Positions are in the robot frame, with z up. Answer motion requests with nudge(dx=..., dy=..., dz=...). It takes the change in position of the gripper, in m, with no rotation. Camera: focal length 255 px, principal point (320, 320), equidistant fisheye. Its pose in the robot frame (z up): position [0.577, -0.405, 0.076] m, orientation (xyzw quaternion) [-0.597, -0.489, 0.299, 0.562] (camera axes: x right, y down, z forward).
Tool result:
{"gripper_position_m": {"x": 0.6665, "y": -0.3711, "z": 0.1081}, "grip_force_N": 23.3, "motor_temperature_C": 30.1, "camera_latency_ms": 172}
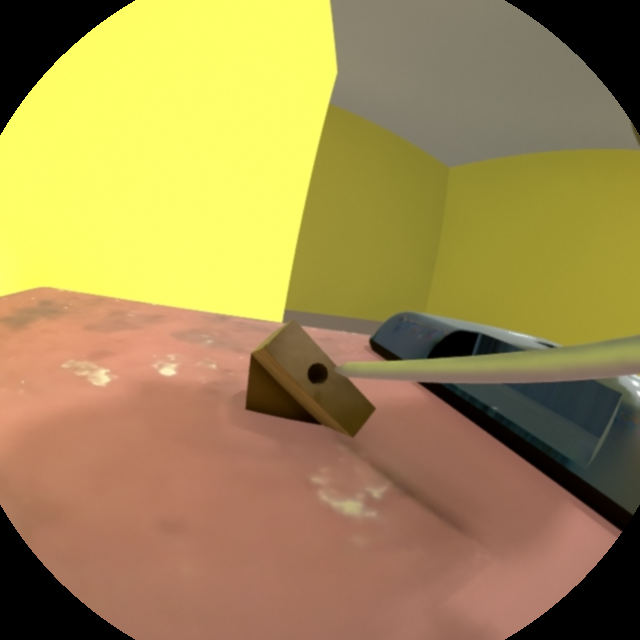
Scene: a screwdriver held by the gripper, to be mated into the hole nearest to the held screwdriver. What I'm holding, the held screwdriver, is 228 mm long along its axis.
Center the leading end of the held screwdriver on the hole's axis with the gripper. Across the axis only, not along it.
nudge(dx=0.0006, dy=-0.0026, dz=-0.0013)
